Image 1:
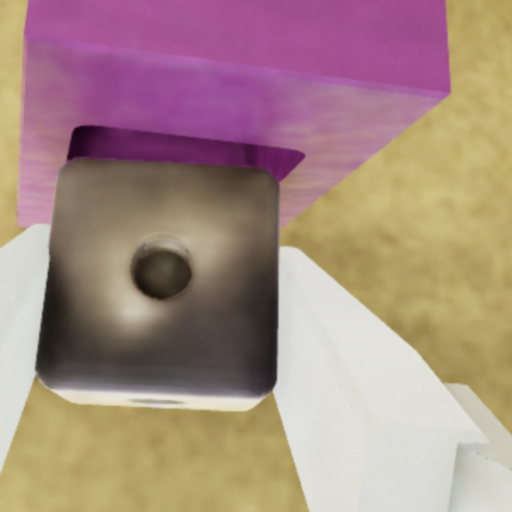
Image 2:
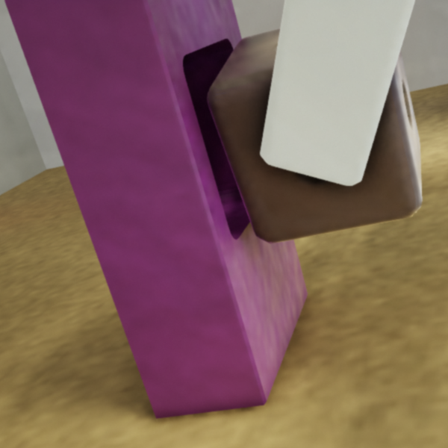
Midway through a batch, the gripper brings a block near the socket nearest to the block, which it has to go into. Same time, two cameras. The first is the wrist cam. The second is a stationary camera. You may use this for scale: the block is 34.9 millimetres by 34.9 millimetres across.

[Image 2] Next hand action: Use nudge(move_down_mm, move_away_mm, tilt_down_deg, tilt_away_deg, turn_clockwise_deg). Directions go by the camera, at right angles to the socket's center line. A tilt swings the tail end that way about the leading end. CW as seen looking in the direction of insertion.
nudge(-1.9, -0.2, 1, 0, 11)
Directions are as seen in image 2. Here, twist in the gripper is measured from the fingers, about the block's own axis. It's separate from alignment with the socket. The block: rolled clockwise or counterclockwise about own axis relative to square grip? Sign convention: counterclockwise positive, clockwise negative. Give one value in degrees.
+4
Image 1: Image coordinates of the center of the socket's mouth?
(174, 172)
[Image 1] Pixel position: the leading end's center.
(170, 189)
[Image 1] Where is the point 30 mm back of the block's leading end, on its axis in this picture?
(159, 369)
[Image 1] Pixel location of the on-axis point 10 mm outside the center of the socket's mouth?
(170, 229)
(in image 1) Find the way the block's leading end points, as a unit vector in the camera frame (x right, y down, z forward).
[0.04, -0.93, 0.37]
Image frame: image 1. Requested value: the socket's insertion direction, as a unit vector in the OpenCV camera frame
[0.05, -0.93, 0.36]
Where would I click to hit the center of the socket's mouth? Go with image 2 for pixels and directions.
(231, 134)
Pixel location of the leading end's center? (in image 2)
(245, 141)
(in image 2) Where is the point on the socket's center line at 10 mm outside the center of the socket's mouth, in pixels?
(276, 124)
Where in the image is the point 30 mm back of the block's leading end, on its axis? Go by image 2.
(383, 110)
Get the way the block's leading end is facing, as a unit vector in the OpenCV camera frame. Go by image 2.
[-0.96, 0.17, 0.23]
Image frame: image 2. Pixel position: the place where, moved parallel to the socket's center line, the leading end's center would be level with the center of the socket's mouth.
(234, 143)
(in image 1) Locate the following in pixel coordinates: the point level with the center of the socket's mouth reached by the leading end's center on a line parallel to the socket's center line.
(171, 176)
